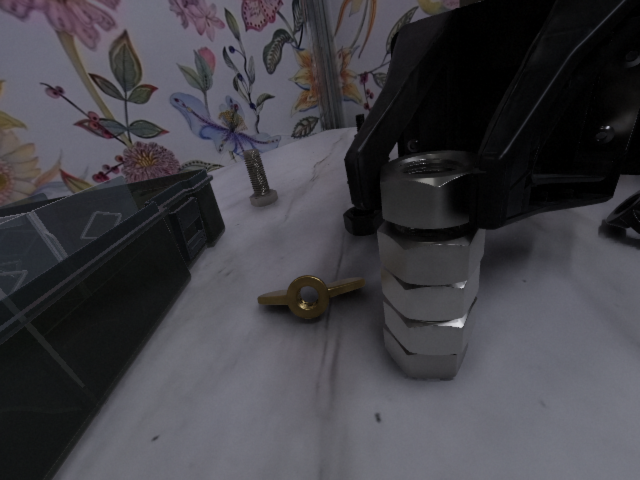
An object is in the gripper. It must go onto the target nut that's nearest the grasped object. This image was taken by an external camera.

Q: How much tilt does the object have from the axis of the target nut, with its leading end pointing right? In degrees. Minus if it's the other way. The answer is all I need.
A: -1
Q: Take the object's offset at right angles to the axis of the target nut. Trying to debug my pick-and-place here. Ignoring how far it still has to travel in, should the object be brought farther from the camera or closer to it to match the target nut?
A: Closer
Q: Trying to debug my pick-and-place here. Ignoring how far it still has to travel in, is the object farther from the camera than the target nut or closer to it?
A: Farther
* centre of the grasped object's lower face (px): (430, 209)
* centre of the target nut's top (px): (429, 221)
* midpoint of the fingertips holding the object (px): (414, 188)
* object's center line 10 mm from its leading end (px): (430, 171)
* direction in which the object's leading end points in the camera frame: [0.17, 0.87, 0.46]
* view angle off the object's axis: 66°
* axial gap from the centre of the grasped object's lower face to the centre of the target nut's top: 3 mm
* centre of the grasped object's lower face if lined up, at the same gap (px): (428, 211)
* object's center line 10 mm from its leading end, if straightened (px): (429, 171)
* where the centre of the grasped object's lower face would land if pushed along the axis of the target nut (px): (430, 218)
